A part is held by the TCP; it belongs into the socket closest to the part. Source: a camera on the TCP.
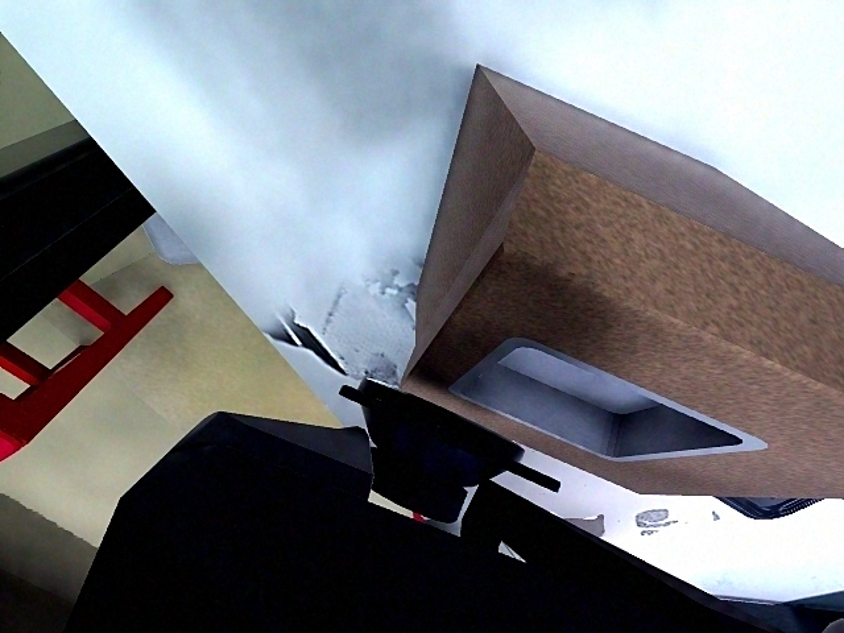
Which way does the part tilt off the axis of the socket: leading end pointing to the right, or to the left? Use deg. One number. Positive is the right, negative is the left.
4.6
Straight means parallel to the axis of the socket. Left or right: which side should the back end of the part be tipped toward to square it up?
Right
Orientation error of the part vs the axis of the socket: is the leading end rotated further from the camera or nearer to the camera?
Nearer
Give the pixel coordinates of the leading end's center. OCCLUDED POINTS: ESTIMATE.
[443, 410]
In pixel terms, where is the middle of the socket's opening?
[576, 413]
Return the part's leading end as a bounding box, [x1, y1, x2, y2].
[364, 373, 526, 446]
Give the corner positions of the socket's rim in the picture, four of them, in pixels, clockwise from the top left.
[456, 392], [523, 343], [753, 443], [610, 458]
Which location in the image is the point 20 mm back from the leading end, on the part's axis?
[413, 481]
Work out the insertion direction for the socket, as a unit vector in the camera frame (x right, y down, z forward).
[0.35, -0.85, 0.39]
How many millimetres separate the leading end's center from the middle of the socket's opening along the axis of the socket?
11.4 mm
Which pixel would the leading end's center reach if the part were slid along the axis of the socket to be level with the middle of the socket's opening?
[457, 372]
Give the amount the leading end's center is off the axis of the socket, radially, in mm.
33.5 mm
